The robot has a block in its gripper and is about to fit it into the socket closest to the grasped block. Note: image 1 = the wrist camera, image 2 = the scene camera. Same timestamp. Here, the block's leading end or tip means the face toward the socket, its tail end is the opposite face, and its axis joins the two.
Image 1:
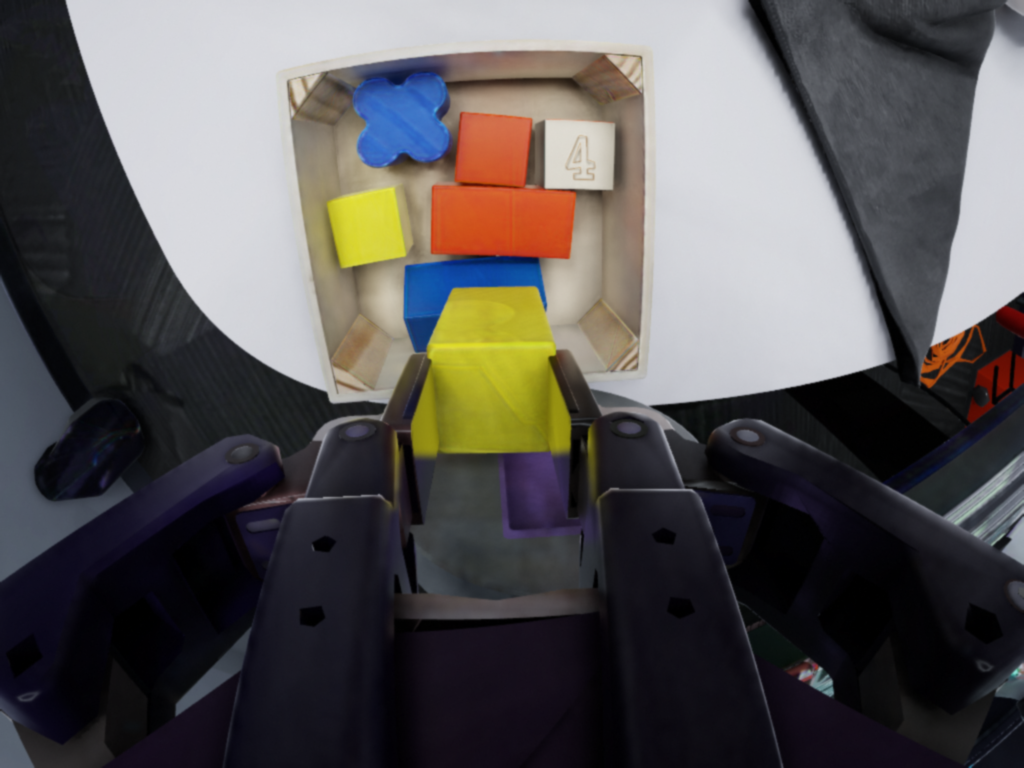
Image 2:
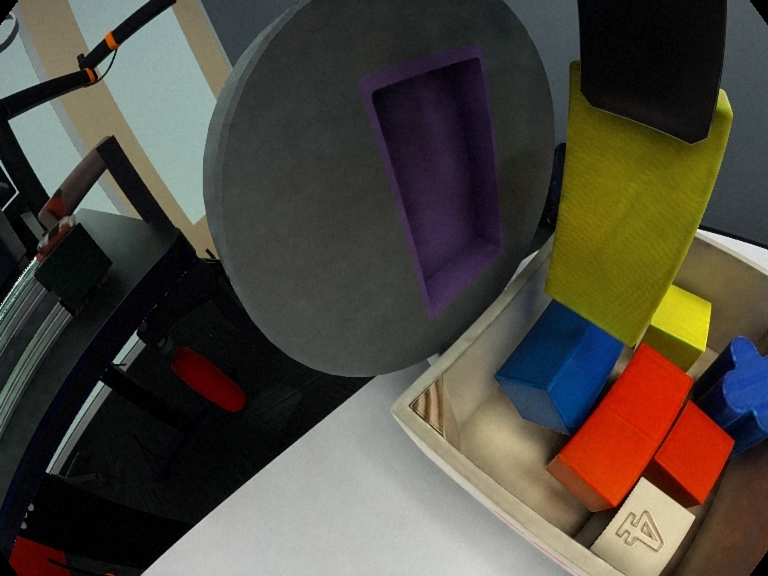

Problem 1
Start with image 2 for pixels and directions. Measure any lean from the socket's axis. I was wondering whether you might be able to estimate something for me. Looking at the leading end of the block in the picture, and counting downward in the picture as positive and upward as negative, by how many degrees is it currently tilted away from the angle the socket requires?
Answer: -3°
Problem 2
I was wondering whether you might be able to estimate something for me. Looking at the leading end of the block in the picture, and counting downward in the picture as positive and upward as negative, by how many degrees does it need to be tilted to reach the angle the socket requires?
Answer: +3°
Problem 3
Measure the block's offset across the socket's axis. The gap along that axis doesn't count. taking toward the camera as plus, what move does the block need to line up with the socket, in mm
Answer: +14 mm
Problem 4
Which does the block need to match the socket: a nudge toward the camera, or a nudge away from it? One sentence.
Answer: It needs a nudge toward the camera.
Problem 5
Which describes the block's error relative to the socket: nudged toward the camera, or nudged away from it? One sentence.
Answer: It's nudged away from the camera.
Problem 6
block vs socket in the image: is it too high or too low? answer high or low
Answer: high
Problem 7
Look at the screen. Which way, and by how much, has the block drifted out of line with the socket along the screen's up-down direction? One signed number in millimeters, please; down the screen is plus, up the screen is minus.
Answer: -13 mm
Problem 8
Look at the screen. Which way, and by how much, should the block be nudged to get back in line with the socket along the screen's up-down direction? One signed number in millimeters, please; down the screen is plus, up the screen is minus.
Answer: +13 mm
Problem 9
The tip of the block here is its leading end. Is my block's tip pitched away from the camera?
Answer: No.
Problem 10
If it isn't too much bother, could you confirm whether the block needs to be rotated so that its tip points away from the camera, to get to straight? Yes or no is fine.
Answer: Yes
